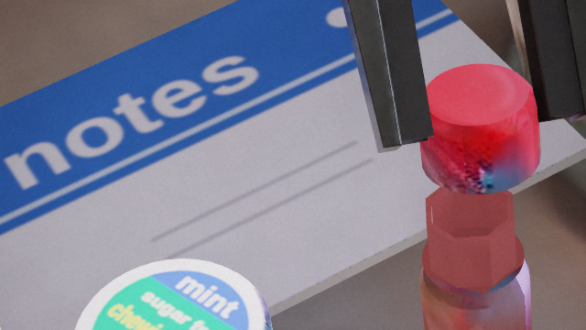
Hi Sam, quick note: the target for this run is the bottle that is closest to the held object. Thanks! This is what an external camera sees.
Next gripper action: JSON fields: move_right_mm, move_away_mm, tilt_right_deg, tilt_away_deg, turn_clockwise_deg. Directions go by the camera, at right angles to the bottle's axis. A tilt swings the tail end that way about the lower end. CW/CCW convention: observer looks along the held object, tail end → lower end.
{"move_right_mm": -3.7, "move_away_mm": 3.4, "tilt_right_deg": 1, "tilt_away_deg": -7, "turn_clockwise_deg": 0}

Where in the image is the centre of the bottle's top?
[469, 208]

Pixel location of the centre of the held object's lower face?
[481, 158]

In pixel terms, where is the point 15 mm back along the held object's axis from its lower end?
[477, 108]

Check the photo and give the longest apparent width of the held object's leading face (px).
119

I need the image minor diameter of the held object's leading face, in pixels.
73

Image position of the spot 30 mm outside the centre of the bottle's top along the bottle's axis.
[463, 123]

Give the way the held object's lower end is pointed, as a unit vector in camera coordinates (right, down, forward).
[0.12, 0.78, 0.61]

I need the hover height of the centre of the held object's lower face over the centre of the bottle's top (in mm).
21

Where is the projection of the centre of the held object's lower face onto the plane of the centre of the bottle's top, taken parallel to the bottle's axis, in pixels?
[484, 217]
